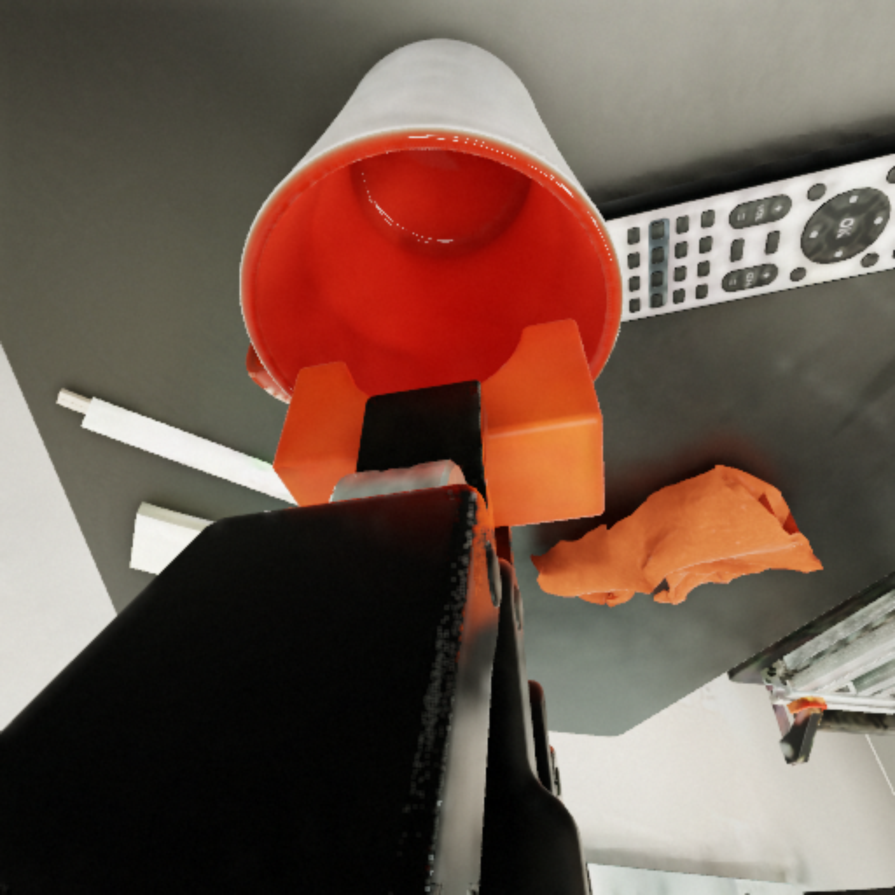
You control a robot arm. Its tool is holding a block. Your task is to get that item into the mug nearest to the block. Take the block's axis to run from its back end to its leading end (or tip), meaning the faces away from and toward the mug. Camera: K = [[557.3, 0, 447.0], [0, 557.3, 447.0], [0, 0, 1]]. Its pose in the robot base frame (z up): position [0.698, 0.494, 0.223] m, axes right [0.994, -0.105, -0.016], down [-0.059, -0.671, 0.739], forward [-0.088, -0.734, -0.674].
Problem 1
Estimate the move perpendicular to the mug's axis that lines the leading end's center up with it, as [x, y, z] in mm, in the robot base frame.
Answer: [-3.0, 6.4, 0.0]
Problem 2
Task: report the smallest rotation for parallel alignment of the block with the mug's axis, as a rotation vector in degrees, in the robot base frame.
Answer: [0, -1, 0]
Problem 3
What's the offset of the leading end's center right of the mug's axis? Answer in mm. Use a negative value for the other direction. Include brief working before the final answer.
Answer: Leading end at (445, 392), mug at (431, 333)
Gap along the axis ≈ 14.3 mm
Pushed straight in, it lands at (446, 353)
Its miss has a component of 16.1 px right
Scale that way ≈ 4.07 px/mm
Offset = 16.1 / 4.07 = 4.0 mm
Final answer: 4.0
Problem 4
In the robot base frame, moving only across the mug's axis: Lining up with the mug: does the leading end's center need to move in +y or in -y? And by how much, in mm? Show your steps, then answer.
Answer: Move right ≈ -3.9 mm, along [0.99, -0.15, 0.00]
Move away from the camera ≈ -5.9 mm, along [-0.15, -0.99, 0.00]
y: -3.9 × -0.15 + -5.9 × -0.99 = 6.4 mm
Final answer: +y, 6.4 mm
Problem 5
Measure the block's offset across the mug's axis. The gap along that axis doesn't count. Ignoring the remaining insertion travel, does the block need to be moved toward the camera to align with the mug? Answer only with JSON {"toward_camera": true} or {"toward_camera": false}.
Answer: {"toward_camera": true}
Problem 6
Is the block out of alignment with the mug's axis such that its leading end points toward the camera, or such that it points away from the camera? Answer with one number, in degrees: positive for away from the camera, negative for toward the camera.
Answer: 0
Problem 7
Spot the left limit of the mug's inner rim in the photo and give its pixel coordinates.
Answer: (256, 325)
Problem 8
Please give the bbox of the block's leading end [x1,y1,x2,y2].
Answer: [297, 314, 581, 453]
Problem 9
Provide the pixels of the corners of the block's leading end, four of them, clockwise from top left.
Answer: (297, 366), (575, 314), (581, 415), (344, 453)
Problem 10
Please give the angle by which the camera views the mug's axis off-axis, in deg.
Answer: 36°
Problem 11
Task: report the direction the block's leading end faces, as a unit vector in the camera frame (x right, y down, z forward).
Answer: [0.00, -0.73, 0.68]
